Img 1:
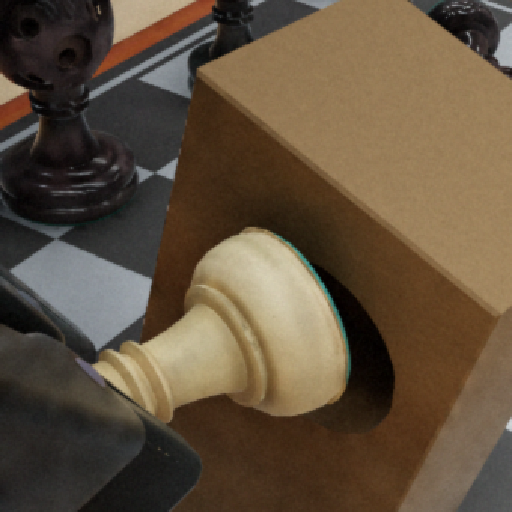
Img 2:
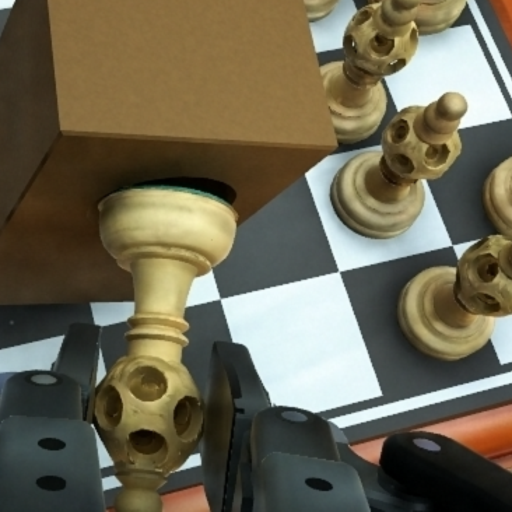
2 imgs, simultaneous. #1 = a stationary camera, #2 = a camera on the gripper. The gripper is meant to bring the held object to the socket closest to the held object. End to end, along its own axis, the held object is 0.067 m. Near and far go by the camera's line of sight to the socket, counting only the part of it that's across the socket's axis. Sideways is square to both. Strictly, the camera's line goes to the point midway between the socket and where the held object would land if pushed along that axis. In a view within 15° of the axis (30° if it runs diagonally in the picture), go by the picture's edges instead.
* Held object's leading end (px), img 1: (294, 314)
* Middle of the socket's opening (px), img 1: (311, 345)
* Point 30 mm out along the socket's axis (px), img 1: (168, 454)
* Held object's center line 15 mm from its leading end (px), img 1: (208, 357)
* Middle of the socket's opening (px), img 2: (162, 207)
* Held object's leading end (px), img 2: (168, 208)
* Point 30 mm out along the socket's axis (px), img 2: (181, 341)
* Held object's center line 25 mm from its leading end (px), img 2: (158, 326)
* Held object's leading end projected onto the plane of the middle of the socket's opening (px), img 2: (166, 192)
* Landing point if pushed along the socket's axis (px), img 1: (311, 302)
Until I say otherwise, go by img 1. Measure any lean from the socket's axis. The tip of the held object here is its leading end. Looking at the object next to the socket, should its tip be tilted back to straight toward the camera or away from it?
Its tip should be tilted back away from the camera.
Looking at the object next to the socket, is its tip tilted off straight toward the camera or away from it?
Its tip is tilted off toward the camera.
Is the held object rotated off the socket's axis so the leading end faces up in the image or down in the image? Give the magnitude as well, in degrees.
9° down
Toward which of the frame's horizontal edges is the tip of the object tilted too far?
Toward the bottom edge
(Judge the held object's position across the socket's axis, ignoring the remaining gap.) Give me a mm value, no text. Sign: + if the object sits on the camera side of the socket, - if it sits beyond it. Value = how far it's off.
7.0
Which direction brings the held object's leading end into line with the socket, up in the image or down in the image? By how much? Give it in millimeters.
5.4 mm down
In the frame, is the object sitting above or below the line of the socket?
Above
